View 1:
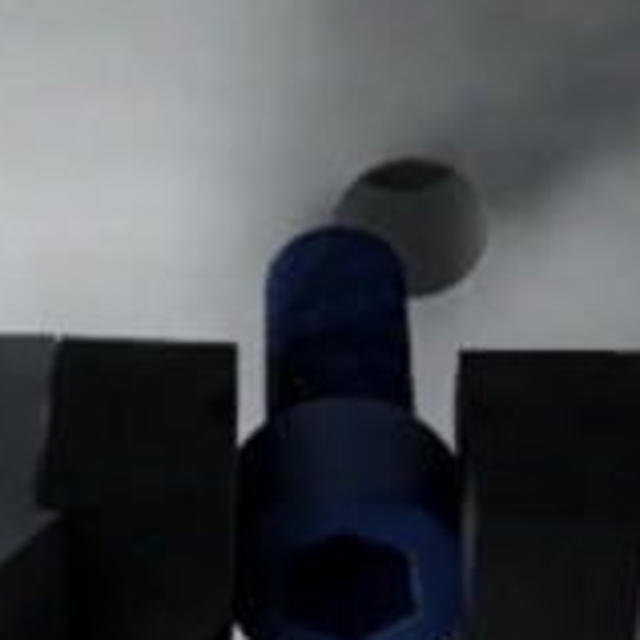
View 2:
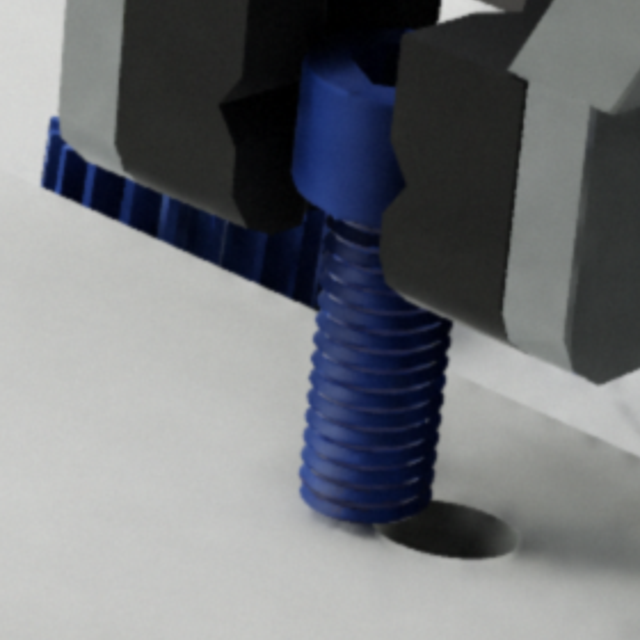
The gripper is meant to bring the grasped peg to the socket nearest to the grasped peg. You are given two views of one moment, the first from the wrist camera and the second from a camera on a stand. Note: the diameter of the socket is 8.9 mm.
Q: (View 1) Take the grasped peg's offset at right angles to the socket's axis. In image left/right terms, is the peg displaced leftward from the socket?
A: Yes
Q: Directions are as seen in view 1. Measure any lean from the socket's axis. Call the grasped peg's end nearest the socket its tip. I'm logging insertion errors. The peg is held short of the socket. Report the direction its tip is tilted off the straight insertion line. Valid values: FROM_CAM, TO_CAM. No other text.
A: TO_CAM
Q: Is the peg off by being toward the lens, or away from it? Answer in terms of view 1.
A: Away from the lens, 2.5 mm.
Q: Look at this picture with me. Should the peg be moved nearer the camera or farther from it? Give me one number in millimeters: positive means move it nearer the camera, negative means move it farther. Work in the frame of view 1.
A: +2.5 mm
